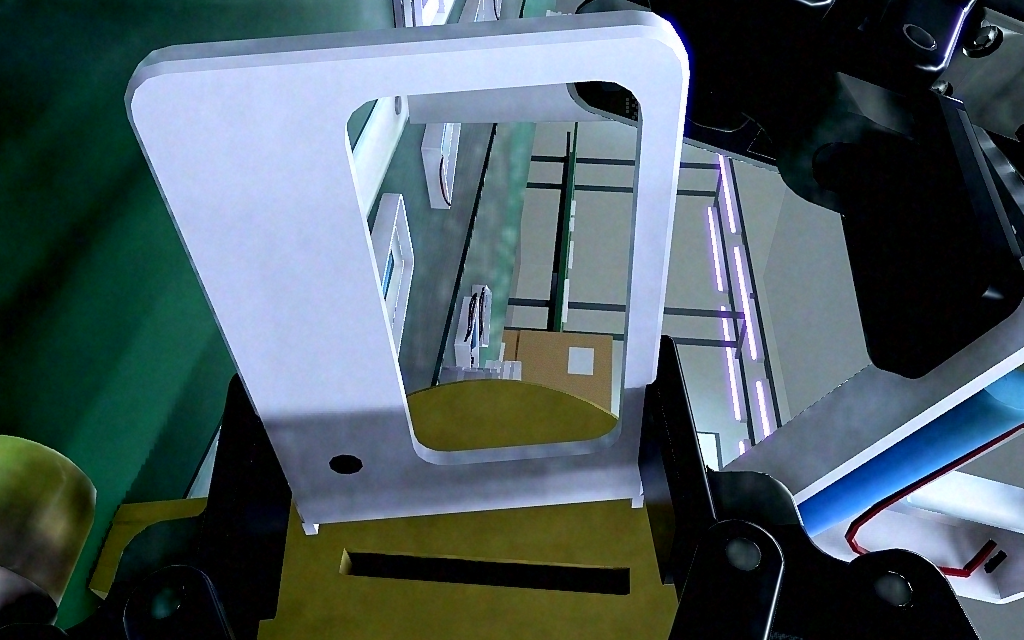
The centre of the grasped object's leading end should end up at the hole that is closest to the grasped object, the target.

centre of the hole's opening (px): [483, 571]
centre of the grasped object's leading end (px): [474, 510]
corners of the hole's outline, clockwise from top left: [344, 547], [629, 567], [629, 595], [338, 574]
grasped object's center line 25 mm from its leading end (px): [462, 432]
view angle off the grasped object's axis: 33°
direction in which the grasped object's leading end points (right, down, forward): [0.05, 0.71, 0.70]
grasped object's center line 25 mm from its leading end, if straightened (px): [465, 450]
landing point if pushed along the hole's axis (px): [483, 570]

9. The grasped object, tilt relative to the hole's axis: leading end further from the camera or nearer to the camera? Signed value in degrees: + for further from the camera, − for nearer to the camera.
-9

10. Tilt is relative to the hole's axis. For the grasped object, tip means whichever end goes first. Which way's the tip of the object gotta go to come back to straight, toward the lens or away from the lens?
Away

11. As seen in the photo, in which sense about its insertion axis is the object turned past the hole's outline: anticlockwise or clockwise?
anticlockwise

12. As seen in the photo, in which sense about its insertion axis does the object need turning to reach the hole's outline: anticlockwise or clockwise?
clockwise
